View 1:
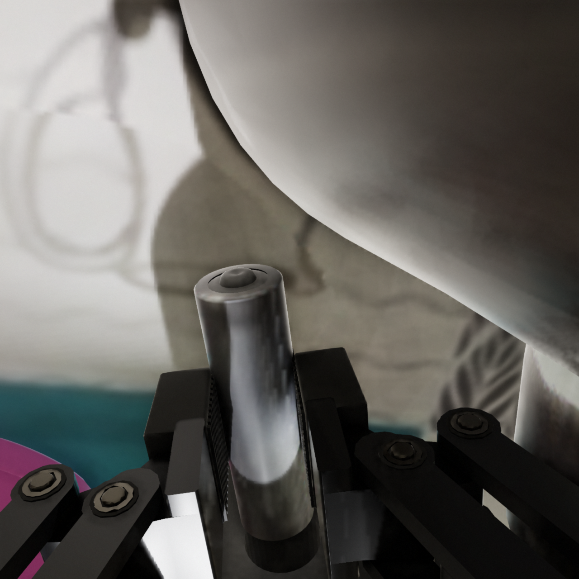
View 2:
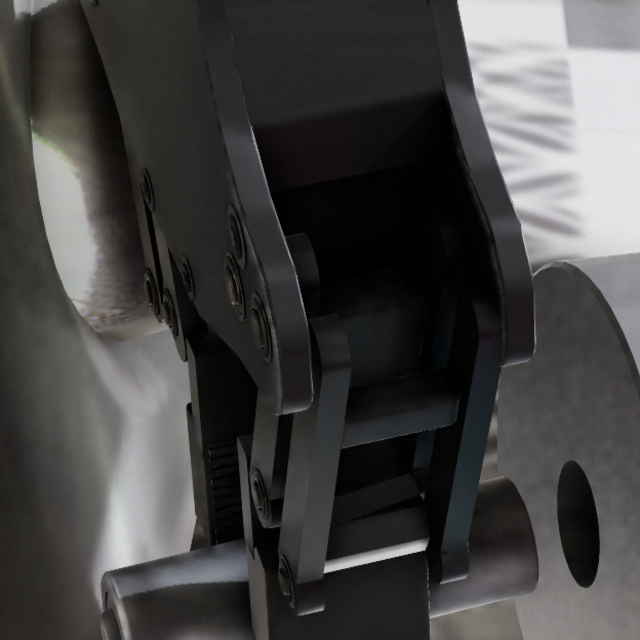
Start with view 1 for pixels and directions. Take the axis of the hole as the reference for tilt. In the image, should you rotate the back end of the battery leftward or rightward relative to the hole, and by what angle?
Rightward, 2°
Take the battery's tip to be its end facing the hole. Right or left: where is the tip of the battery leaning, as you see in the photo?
right
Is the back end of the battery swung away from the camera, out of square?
Yes
